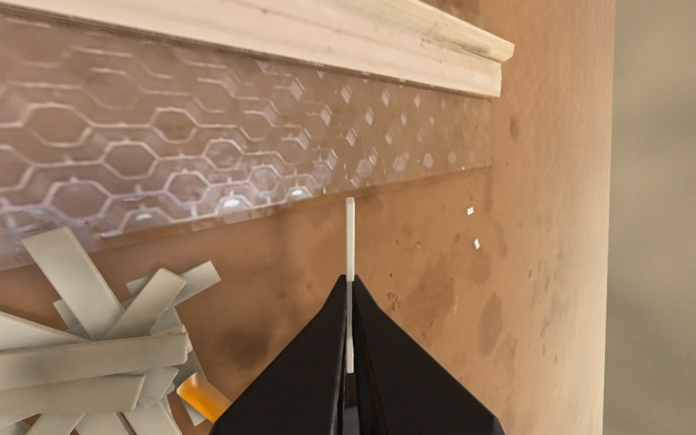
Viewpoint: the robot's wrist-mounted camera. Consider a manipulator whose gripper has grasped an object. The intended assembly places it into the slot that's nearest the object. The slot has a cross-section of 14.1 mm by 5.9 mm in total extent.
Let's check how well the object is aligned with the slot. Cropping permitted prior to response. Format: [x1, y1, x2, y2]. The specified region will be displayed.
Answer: [270, 285, 420, 435]
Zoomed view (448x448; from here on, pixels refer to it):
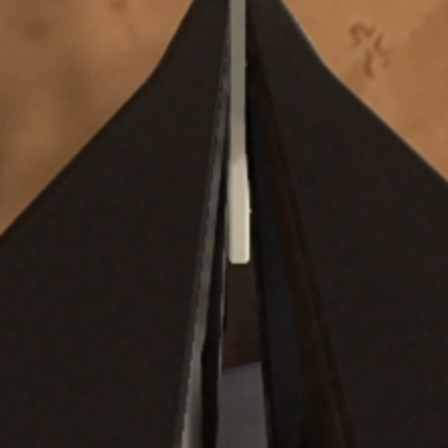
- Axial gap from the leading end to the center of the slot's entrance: 1.5 mm
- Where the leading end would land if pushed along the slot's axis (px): [240, 240]
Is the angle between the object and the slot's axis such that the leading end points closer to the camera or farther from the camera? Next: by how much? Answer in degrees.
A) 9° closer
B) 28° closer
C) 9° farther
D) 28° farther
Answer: C
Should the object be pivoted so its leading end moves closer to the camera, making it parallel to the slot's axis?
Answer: Yes
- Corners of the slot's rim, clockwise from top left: [192, 260], [226, 253], [226, 333], [188, 341]
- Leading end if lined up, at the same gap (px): [206, 287]
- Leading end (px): [238, 233]
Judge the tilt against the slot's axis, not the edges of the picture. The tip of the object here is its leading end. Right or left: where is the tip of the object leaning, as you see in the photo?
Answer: left
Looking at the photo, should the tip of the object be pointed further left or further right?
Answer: It should be pointed further right.
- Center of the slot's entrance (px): [208, 295]
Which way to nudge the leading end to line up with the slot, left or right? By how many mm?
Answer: Left, 7.6 mm
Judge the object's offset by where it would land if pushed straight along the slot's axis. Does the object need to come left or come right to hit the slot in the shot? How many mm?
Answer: Left, 7.6 mm
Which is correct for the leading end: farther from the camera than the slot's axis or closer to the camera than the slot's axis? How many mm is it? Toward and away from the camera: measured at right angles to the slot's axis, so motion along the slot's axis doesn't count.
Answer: Farther, 7.2 mm
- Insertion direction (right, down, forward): [0.25, 0.94, 0.22]
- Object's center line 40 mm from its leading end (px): [238, 37]
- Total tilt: 15°
